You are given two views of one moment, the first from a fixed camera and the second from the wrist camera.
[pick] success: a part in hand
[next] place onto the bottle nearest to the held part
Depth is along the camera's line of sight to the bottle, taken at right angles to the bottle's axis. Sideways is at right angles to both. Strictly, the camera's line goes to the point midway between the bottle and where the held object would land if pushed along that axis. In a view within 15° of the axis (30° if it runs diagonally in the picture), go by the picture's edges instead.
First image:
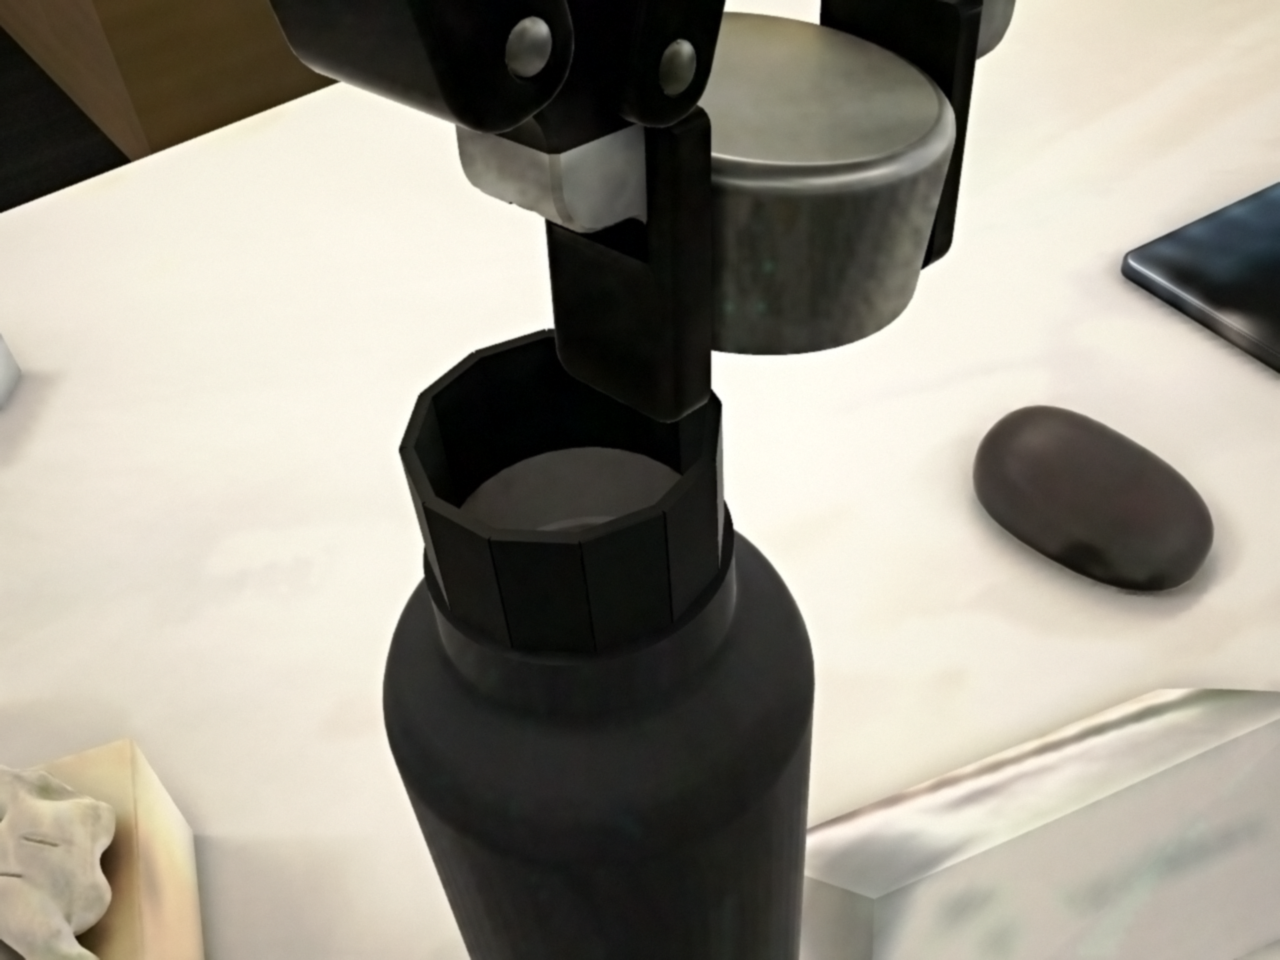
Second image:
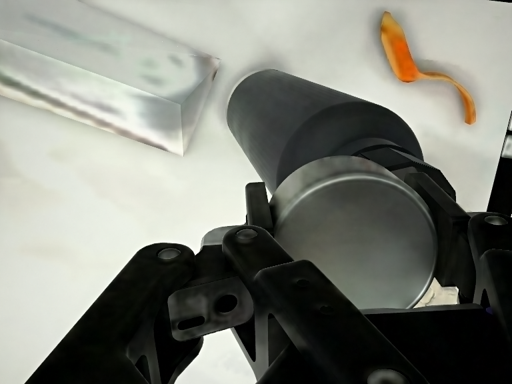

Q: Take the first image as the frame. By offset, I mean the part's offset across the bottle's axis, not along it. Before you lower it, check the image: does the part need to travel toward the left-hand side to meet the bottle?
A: Yes

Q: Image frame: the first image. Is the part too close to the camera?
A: No.

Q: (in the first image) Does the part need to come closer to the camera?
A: Yes.

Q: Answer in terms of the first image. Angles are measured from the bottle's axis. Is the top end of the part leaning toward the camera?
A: No

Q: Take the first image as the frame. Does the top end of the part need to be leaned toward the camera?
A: Yes

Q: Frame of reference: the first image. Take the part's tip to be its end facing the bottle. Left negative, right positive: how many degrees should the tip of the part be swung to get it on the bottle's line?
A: 8.9°

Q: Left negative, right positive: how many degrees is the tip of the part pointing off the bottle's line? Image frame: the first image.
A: -8.9°

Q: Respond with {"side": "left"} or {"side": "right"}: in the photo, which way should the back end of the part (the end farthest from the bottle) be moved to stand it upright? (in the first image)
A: {"side": "left"}
